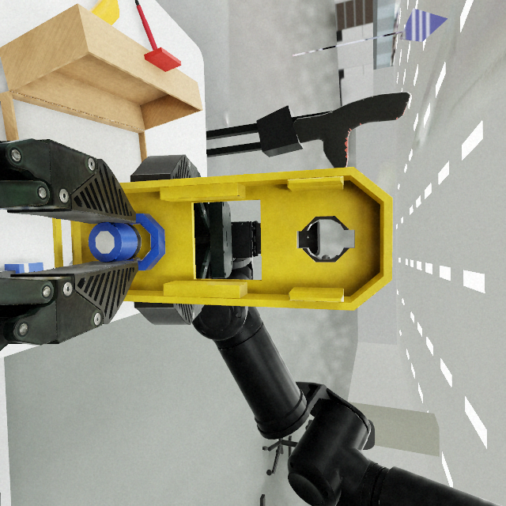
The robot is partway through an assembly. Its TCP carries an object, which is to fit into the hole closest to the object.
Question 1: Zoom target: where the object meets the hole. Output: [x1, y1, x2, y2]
[80, 180, 180, 280]
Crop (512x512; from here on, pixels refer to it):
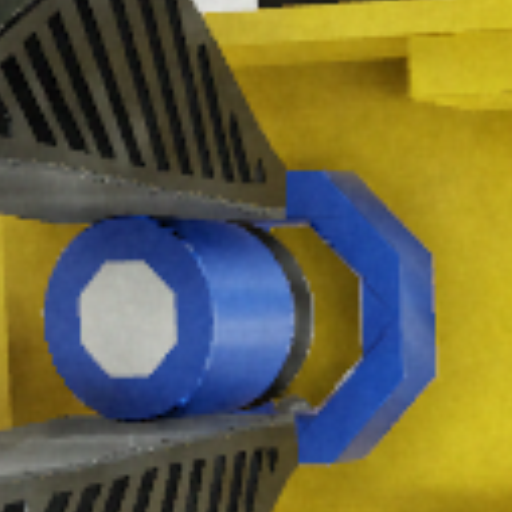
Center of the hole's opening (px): [271, 317]
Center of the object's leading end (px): [243, 315]
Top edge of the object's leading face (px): [238, 225]
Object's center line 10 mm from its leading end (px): [186, 317]
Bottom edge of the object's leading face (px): [249, 405]
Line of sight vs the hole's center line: 35°
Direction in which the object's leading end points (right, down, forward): [0.27, -0.05, 0.96]
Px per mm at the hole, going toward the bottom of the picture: 8.2
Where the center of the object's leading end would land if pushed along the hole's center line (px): [295, 313]
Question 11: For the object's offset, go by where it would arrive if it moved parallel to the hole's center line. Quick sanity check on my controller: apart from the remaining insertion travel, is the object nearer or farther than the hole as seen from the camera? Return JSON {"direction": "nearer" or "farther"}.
{"direction": "nearer"}
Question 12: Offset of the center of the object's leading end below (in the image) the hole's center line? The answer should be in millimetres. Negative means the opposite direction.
-0.4
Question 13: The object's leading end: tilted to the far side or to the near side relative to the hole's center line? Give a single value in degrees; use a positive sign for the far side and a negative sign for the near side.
-1
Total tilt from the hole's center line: 1°
